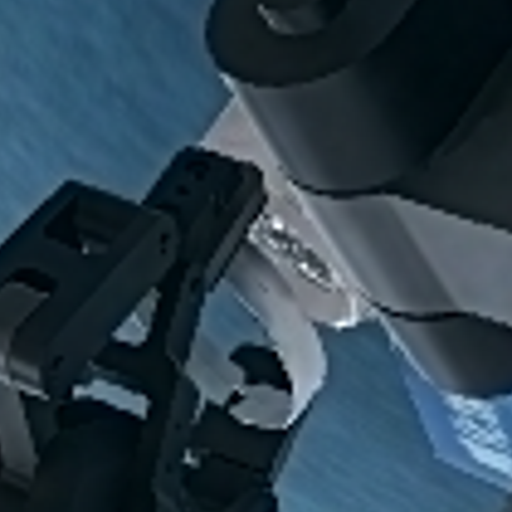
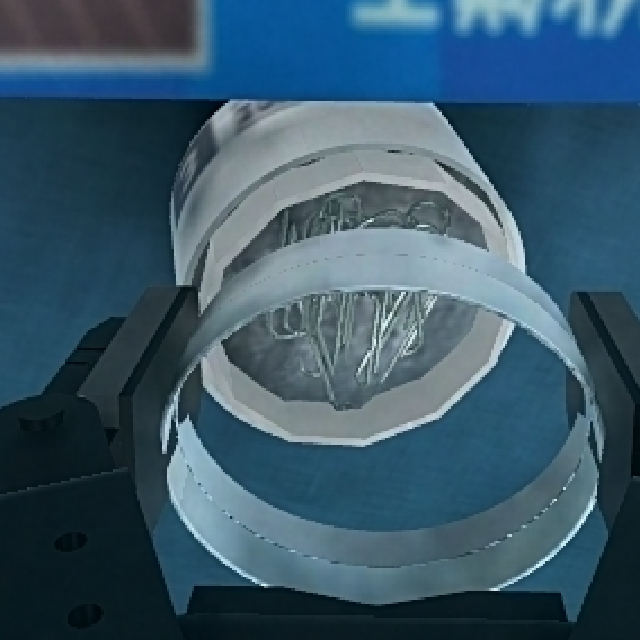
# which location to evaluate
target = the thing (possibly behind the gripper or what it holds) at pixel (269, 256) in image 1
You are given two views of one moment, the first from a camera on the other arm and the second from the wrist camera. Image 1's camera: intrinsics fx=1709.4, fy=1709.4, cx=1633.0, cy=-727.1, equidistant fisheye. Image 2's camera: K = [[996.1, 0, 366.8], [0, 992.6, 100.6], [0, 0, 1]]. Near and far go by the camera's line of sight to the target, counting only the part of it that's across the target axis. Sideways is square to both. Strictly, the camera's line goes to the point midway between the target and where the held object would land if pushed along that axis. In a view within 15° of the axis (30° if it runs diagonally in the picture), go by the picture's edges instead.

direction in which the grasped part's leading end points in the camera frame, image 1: [0.01, -0.12, 0.99]
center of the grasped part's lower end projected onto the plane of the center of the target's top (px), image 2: (360, 332)
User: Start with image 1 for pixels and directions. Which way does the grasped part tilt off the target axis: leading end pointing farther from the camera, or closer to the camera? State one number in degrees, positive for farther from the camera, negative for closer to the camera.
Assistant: +9
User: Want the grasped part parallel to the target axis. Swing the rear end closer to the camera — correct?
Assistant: no
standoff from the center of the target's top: 14.8 mm
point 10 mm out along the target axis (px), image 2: (378, 356)
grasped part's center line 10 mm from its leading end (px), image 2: (381, 446)
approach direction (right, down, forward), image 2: [-0.21, -0.38, 0.90]
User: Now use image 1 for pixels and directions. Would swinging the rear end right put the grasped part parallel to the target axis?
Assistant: yes
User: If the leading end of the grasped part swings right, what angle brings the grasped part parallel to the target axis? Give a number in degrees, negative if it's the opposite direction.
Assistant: -11
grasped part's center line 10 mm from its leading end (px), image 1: (206, 318)
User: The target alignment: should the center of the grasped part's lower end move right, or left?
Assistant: right
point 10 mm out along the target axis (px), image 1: (249, 286)
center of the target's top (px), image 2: (364, 317)
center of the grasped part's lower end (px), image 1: (230, 294)
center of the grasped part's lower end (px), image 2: (381, 393)
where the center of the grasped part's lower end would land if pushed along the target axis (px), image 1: (259, 250)
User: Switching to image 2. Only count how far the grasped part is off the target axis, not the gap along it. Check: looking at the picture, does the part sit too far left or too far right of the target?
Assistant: Too far left
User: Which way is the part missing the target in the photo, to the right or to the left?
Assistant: It's missing it to the left.
